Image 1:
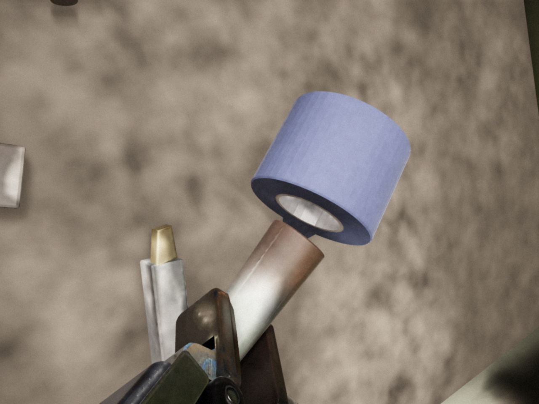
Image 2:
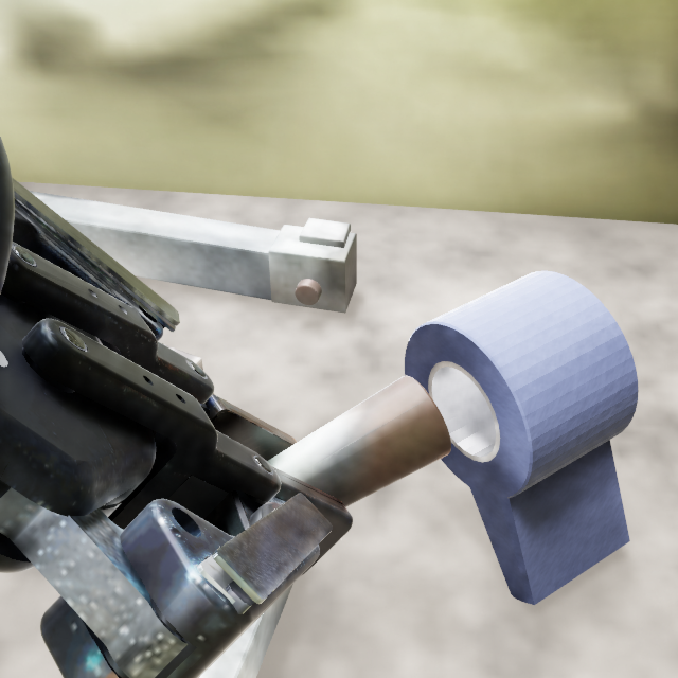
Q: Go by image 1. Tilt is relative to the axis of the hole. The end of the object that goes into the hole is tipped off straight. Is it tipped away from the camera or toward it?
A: toward
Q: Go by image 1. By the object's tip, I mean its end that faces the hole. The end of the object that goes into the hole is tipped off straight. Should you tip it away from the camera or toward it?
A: away
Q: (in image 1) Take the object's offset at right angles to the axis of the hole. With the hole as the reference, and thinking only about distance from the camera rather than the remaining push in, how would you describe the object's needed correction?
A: Further from the camera
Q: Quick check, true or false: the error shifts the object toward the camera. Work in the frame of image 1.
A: True
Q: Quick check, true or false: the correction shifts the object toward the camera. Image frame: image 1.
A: False
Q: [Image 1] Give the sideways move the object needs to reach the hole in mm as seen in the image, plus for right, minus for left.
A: -0.9 mm
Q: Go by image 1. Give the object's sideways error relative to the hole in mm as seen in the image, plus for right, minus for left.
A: +0.9 mm
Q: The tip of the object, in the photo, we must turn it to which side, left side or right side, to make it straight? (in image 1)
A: left
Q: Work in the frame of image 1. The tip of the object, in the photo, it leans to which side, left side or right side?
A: right
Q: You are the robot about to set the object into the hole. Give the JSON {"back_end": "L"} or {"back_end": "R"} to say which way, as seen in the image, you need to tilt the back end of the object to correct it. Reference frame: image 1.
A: {"back_end": "R"}
